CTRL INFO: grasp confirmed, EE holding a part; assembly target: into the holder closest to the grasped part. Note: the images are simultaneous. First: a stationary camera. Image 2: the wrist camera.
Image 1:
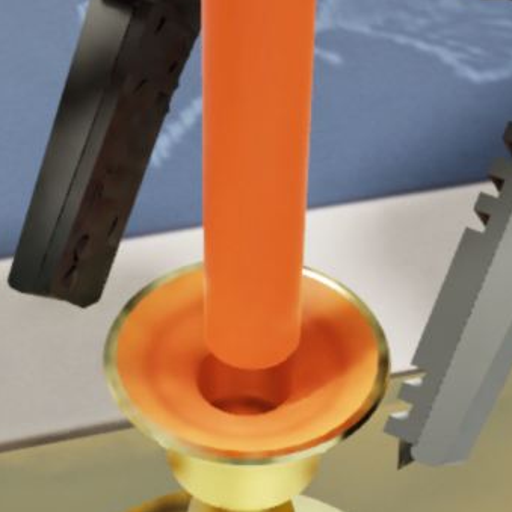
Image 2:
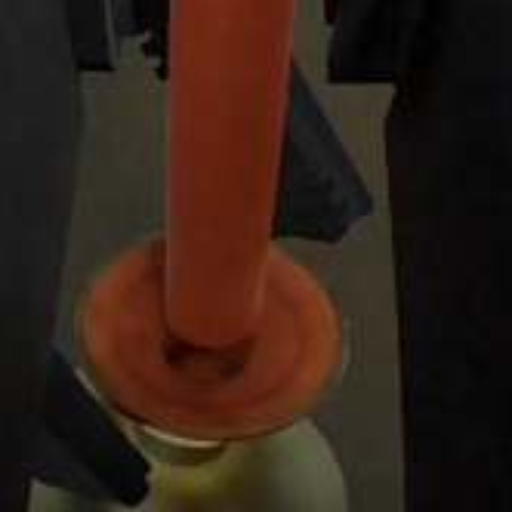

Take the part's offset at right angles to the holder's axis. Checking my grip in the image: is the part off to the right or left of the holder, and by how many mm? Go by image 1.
Right, 0.6 mm
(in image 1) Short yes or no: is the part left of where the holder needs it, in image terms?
No
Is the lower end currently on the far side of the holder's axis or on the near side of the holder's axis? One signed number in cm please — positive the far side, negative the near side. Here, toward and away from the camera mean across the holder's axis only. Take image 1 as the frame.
0.02
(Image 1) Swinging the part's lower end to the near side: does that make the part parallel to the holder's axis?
no
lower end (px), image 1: (251, 341)
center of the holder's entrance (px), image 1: (246, 350)
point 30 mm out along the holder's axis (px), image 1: (252, 151)
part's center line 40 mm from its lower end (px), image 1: (258, 37)
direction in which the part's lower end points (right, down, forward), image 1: [0.03, 0.73, 0.68]
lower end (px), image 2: (212, 314)
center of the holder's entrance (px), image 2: (212, 323)
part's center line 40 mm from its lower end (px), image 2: (227, 99)
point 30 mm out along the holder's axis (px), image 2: (249, 179)
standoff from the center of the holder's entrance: 0.14 cm
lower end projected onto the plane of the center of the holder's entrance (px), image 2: (211, 319)
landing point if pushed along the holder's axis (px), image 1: (251, 349)
